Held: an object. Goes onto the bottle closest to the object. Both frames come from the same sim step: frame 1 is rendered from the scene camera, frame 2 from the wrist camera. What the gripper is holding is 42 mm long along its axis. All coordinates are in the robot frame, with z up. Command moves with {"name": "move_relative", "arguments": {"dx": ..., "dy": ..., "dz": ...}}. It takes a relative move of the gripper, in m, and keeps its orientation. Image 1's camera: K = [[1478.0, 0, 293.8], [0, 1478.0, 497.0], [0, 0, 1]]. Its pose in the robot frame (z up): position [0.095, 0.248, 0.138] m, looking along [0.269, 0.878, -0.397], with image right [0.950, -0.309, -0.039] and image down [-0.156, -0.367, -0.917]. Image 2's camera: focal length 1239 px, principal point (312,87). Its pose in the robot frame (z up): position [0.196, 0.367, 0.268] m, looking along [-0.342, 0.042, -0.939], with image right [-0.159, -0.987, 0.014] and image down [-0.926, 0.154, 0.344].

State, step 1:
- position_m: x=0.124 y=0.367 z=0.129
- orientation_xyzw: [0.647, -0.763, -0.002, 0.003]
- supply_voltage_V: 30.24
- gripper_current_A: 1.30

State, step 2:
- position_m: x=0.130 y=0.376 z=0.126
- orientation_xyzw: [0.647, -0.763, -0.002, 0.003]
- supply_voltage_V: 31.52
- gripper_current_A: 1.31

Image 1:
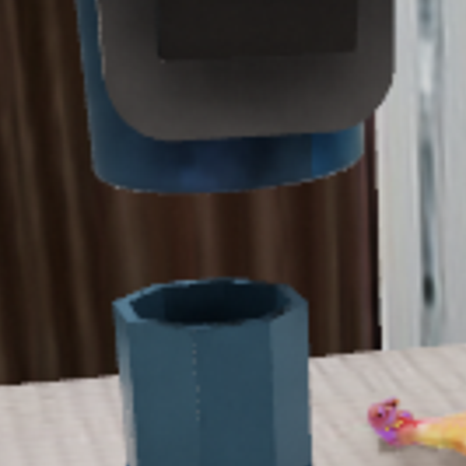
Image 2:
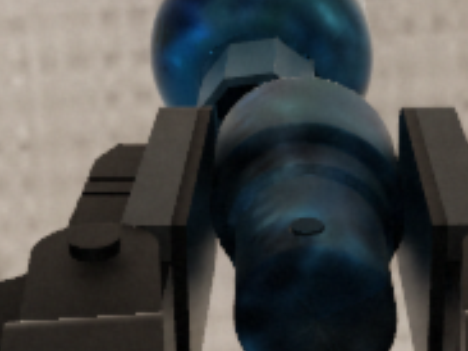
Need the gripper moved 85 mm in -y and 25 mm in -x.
{"name": "move_relative", "arguments": {"dx": -0.025, "dy": -0.085, "dz": 0.000}}
